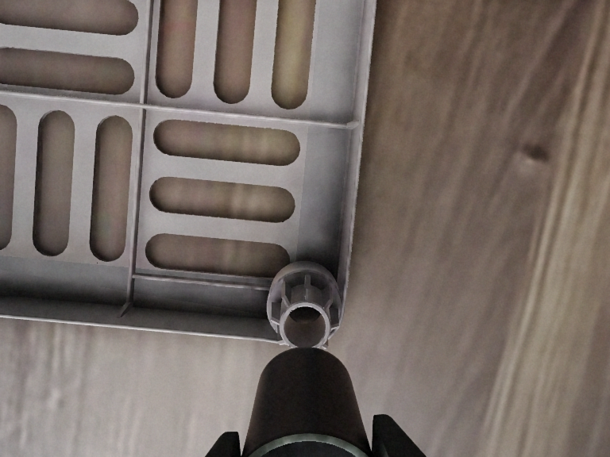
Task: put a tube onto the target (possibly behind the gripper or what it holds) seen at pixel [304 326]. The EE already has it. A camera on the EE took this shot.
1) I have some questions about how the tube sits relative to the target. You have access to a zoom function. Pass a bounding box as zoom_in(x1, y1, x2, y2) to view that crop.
zoom_in(190, 197, 450, 457)
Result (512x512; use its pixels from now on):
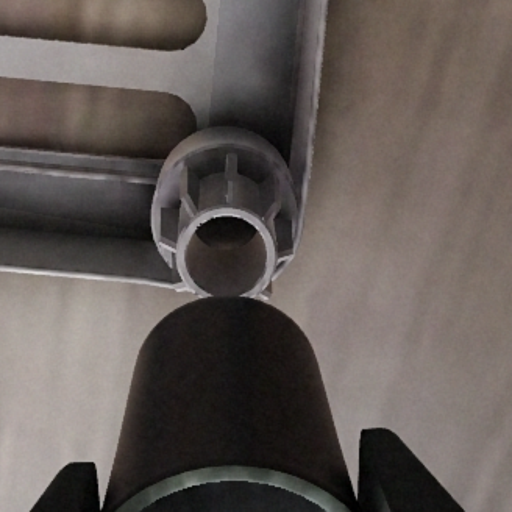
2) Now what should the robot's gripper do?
Tilt the tube's tail end 8.1° toward the camera, pivoting on its leading end. Move the tube 10.1 mm toward the camera. Then slide it straight on.
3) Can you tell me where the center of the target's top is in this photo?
[225, 255]
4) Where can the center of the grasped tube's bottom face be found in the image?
[226, 375]
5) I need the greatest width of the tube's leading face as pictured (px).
184 px
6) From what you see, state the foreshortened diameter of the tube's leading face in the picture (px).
166 px
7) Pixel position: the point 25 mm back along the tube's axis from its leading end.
[229, 501]
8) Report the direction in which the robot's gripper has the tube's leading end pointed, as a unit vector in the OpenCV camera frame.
[-0.01, -0.22, 0.98]
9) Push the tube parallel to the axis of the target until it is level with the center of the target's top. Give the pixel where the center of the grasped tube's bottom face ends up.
[225, 325]
